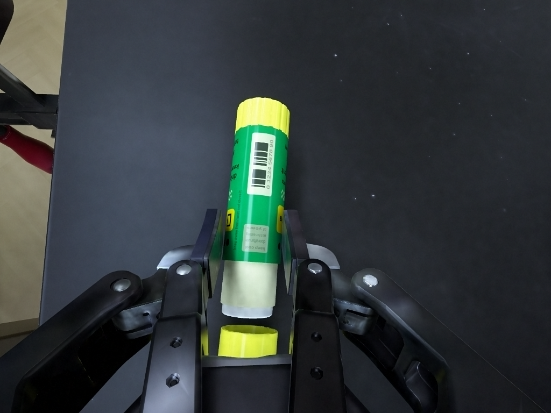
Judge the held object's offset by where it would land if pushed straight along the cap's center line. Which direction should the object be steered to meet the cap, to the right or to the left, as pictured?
It should be steered to the right.

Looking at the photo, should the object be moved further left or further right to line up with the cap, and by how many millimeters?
Further right, 2 mm

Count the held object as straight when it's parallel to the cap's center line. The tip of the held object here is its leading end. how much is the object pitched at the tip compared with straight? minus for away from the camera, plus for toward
-4.2°

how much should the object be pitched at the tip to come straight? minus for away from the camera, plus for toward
+4.2°

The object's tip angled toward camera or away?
away

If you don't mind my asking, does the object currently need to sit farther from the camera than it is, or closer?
farther

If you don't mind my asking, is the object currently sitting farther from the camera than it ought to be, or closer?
closer

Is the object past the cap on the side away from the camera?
No
